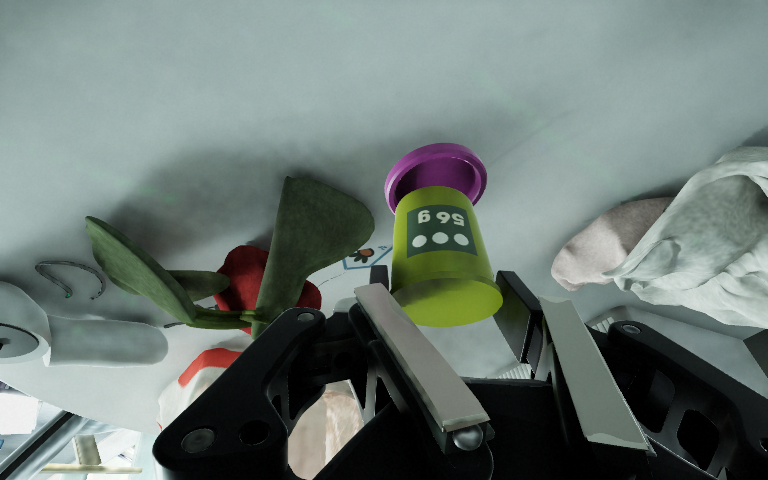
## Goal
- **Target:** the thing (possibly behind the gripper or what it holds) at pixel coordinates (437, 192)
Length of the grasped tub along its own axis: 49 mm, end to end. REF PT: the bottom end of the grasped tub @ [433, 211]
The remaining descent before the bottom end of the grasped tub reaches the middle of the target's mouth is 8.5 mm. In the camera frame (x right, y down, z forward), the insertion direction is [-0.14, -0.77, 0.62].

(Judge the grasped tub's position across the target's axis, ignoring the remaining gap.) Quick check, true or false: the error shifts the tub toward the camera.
False

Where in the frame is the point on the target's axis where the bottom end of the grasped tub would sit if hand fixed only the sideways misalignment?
[441, 204]

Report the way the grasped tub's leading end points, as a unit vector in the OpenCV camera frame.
[0.02, -0.83, 0.56]

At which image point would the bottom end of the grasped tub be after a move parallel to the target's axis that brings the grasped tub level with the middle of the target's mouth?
[430, 198]

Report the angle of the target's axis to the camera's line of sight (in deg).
47

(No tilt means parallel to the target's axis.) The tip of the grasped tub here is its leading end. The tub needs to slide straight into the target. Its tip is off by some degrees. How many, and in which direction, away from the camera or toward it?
2 degrees, toward the camera.

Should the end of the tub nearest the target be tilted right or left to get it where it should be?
left

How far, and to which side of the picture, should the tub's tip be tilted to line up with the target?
10° to the left
